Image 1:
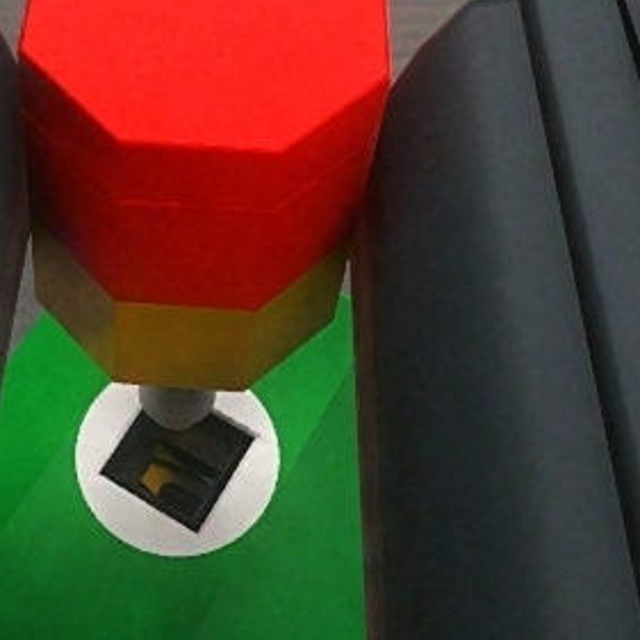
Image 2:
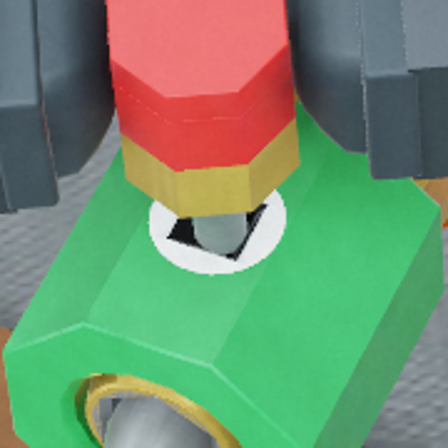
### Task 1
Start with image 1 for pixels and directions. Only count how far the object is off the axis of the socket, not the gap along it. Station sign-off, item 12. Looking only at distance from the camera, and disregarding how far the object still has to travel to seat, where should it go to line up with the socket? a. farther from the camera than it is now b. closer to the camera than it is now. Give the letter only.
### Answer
b
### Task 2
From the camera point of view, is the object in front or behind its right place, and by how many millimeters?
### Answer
Behind, 3.0 mm
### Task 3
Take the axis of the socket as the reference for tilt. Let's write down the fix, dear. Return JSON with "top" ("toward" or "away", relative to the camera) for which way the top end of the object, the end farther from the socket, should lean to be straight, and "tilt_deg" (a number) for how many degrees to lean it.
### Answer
{"top": "toward", "tilt_deg": 5}
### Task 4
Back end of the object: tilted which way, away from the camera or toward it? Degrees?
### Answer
Away from the camera, 5°
